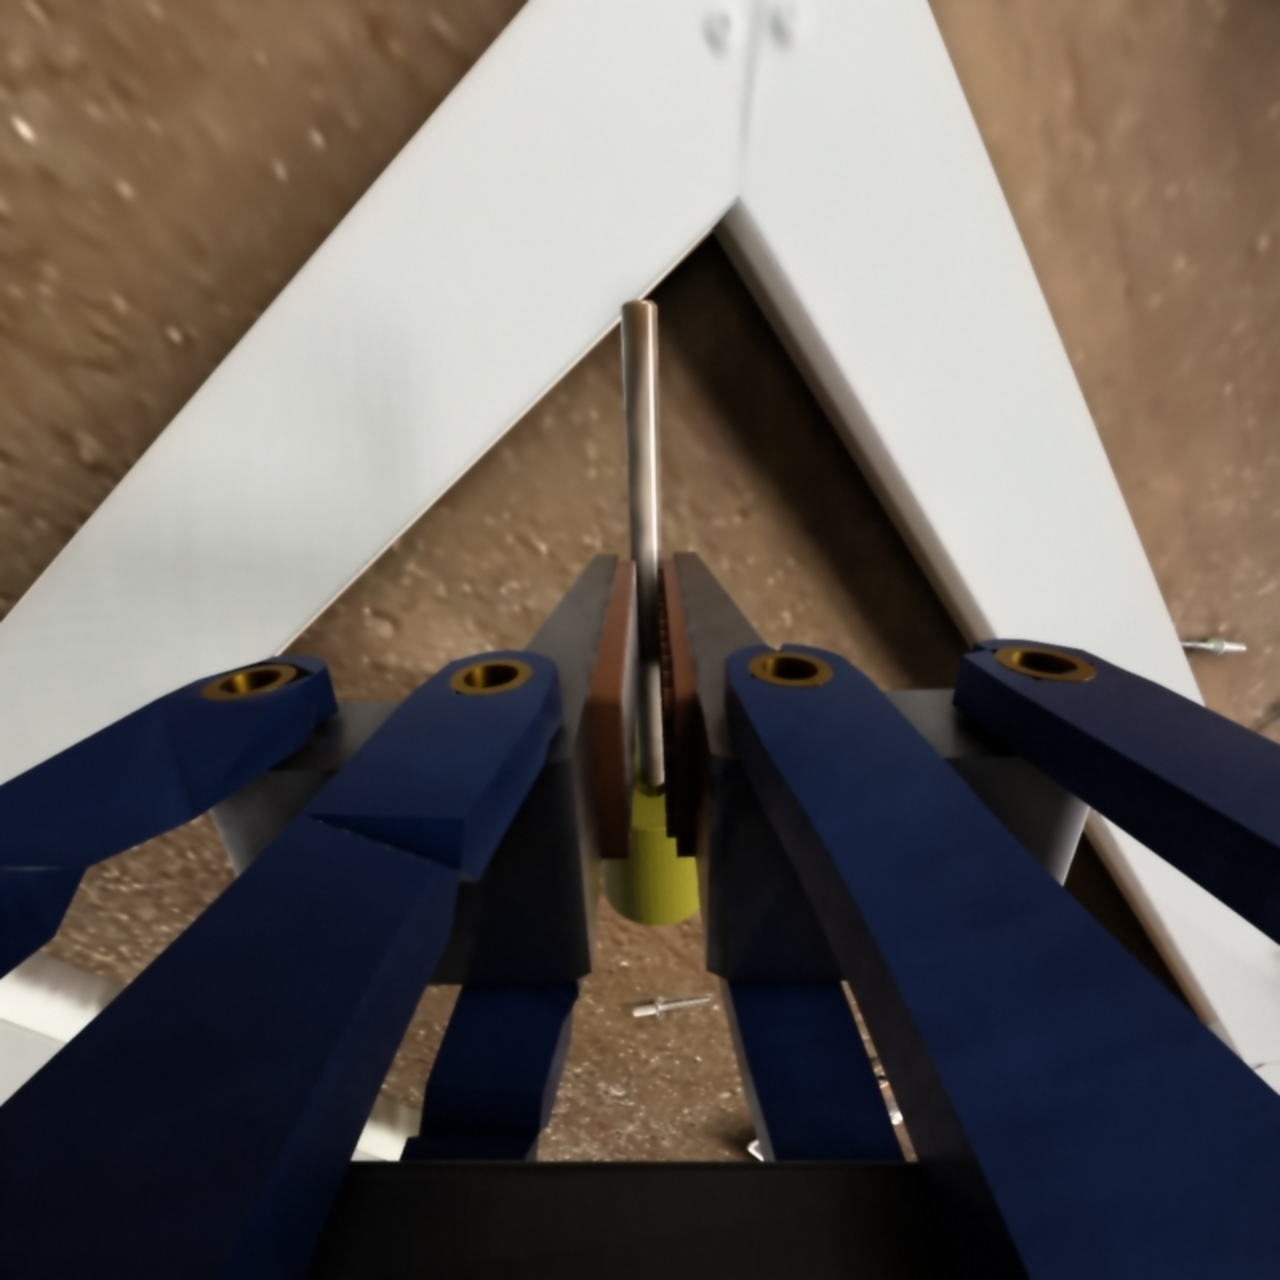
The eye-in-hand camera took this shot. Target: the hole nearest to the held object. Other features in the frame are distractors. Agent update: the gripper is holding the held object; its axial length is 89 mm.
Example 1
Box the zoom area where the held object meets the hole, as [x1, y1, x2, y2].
[540, 610, 740, 810]
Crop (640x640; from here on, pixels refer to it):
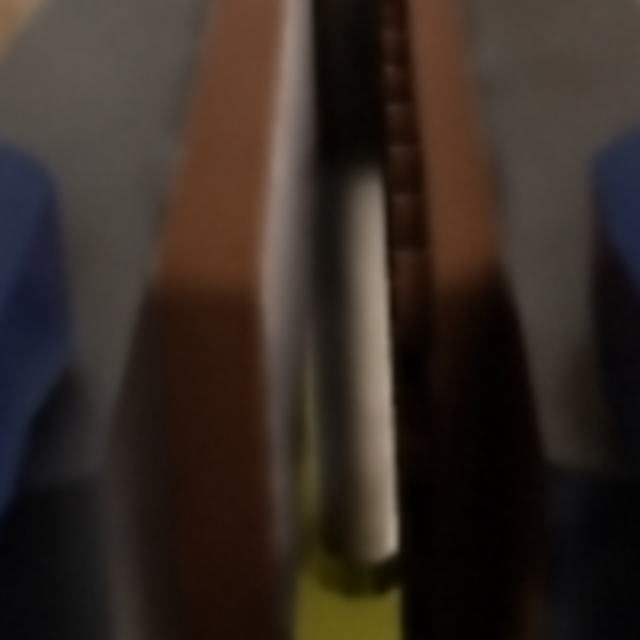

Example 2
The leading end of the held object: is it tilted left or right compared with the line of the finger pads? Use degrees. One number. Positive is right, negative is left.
0

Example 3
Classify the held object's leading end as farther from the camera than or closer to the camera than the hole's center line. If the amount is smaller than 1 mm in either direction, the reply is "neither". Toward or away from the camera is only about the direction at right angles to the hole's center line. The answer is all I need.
neither

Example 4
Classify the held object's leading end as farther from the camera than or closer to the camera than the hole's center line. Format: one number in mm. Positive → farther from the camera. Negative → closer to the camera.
-0.1

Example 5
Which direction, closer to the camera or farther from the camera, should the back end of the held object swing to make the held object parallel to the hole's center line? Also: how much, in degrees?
closer, 5°

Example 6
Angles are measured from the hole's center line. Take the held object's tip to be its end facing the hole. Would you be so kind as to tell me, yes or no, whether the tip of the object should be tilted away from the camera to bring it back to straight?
Yes

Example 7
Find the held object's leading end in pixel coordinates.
[359, 542]

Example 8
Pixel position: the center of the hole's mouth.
[360, 562]

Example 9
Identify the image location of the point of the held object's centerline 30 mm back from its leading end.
[347, 126]

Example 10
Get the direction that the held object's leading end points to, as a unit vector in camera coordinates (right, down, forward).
[0.03, 0.94, 0.33]

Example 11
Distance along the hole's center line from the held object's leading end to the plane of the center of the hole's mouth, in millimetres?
1.8 mm

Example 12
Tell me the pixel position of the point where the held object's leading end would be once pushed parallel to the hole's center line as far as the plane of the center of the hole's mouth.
[360, 563]

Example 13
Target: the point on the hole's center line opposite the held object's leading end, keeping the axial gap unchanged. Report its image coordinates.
[360, 541]
